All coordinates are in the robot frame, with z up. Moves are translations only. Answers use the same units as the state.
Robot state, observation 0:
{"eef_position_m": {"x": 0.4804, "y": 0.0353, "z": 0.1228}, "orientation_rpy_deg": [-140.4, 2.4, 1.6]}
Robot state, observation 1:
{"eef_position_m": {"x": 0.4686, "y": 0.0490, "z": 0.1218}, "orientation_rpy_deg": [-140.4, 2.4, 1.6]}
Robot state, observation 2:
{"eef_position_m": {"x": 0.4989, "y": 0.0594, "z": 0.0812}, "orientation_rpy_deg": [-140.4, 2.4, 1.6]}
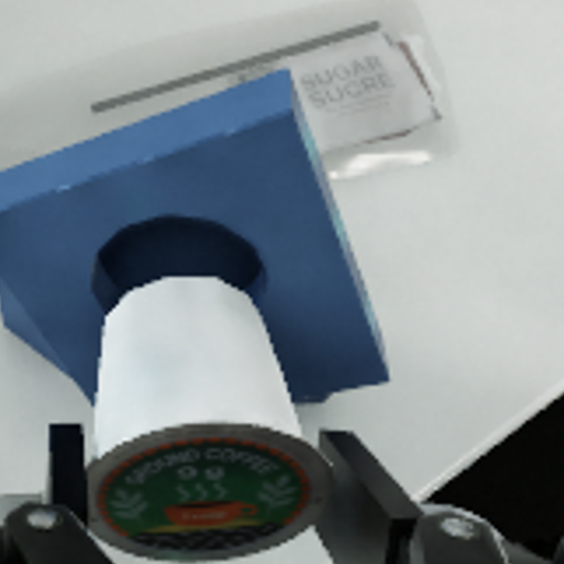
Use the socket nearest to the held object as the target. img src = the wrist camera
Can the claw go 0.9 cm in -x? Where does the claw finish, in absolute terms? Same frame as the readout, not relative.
{"x": 0.4899, "y": 0.0594, "z": 0.0812}
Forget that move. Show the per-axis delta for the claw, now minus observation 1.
{"x": 0.0303, "y": 0.0104, "z": -0.0406}
